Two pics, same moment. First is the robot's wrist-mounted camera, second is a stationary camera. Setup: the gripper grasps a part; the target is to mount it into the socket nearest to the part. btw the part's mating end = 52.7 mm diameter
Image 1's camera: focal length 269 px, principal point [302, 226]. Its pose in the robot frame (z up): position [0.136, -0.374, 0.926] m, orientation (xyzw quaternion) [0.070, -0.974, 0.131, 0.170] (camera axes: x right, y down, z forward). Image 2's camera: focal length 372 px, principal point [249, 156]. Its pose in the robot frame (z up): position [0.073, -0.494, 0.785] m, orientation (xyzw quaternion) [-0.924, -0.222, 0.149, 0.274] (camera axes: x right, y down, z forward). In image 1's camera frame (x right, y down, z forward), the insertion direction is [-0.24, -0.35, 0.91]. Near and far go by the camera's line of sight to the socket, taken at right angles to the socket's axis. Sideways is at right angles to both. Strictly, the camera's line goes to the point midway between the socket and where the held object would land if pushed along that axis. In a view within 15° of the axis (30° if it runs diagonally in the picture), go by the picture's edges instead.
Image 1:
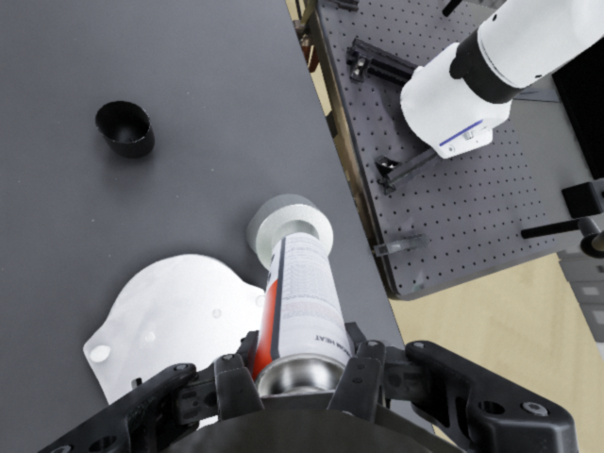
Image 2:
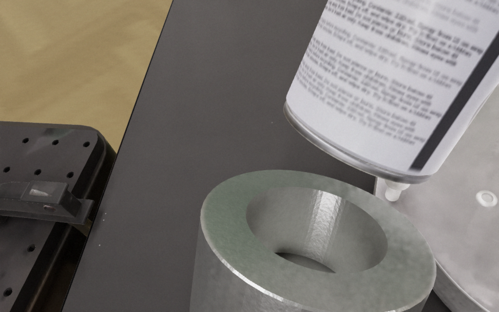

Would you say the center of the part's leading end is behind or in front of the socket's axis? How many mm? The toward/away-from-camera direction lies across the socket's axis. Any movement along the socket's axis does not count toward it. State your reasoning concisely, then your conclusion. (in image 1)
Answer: Image 1: leading end at [299, 256], socket at [295, 243]
Image 2: leading end at [354, 138], socket at [315, 222]
Let g be the gap along the axis, d the offset away from image 1's camera, and s the offset to the right in image 1
s ≈ -3.1 mm
In image 1 it looks 13.1 mm out along the axis: 0.46 g + 0.89 d + 0.01 s = 13.1
In image 2 it looks 30.3 mm out along the axis: 0.85 g + 0.47 d - 0.25 s = 30.3
Solving: g = 37.2 mm, d = -4.5 mm
Final answer: In front, 4.5 mm
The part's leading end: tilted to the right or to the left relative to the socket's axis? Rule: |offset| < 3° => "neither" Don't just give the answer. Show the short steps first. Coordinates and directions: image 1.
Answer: Leading end at [299, 256]
50 mm back along its center line: [300, 286]
If it were straight, that would be at [313, 285]
The difference has a component of 12.2 px to the left
At about 1.27 px/mm, that's 12.2 / 1.27 = 9.6 mm
Its tail end leans asin(9.6 / 50) = 11° that way, so its leading end points to the right
Final answer: Right
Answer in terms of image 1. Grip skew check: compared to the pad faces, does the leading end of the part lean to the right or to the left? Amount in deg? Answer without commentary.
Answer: 0°
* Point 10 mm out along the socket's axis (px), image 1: [297, 246]
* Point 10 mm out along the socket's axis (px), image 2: [321, 200]
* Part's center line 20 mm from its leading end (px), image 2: [385, 83]
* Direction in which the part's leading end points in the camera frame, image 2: [-0.35, 0.83, 0.43]
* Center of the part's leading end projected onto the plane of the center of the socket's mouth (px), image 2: [327, 230]
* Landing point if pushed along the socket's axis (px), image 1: [291, 241]
